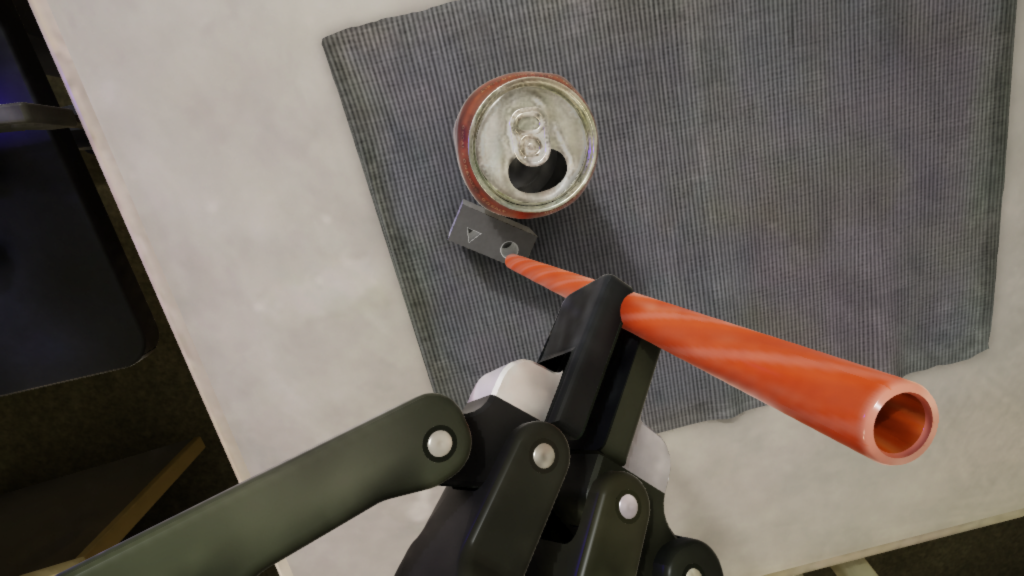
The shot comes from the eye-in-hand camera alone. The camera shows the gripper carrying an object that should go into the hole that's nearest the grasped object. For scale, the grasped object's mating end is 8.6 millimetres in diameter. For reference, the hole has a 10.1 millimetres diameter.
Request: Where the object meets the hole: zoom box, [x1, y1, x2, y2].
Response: [460, 210, 560, 310]
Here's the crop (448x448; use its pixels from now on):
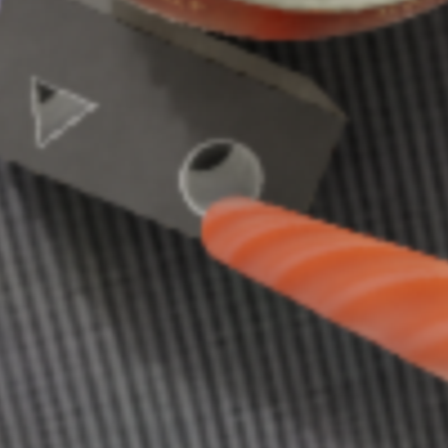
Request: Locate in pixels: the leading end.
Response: (234, 229)
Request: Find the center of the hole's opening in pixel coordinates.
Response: (221, 180)
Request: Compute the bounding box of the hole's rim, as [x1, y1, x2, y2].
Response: [184, 143, 258, 216]
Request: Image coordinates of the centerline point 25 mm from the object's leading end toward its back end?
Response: (270, 244)
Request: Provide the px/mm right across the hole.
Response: 7.3
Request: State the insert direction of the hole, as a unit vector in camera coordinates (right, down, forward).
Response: [-0.09, -0.26, 0.96]
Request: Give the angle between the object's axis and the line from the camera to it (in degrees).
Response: 10°
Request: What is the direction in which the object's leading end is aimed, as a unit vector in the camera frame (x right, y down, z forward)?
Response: [-0.16, -0.12, 0.98]
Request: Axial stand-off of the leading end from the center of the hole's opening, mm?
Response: Unclear from nearly end-on: about 21 to 51 mm. A look from the side would help.
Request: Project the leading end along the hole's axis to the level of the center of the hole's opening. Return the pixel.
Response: (217, 192)
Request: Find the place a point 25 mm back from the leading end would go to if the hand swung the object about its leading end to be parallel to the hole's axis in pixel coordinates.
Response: (255, 274)
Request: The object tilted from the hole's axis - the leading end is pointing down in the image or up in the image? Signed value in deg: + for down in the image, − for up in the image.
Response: +8
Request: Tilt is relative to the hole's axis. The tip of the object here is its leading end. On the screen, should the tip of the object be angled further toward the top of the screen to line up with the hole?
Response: Yes
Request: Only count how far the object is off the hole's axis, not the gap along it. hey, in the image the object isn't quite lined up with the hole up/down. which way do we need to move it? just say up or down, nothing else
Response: up
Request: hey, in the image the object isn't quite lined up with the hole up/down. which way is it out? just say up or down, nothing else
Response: down
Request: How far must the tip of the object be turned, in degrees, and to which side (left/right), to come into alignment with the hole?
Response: 4 degrees, right
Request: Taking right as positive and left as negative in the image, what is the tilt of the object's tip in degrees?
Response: -4°
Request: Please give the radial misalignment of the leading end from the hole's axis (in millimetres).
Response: 1.8 mm
